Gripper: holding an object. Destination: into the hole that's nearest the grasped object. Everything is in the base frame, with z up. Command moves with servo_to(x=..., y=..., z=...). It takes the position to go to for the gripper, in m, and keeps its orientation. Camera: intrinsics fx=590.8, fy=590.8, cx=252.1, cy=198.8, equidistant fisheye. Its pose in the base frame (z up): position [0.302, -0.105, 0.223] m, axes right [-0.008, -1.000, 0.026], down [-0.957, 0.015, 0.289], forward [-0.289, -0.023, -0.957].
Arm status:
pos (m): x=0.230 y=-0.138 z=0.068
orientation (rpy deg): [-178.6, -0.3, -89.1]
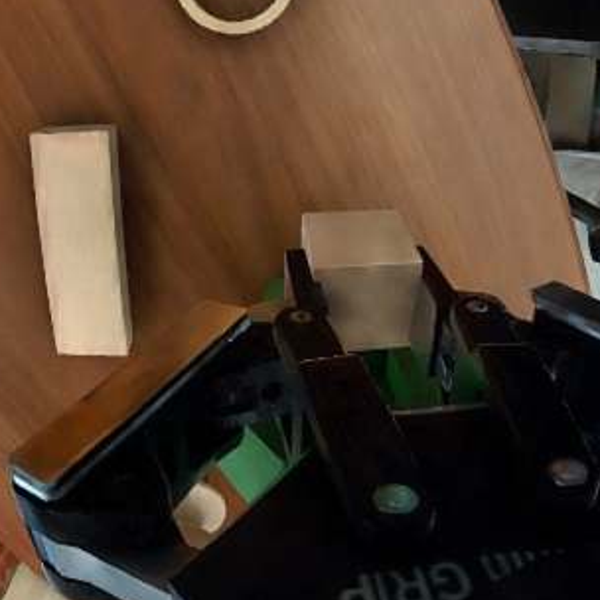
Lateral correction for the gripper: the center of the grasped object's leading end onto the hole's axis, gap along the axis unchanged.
servo_to(x=0.230, y=-0.136, z=0.076)
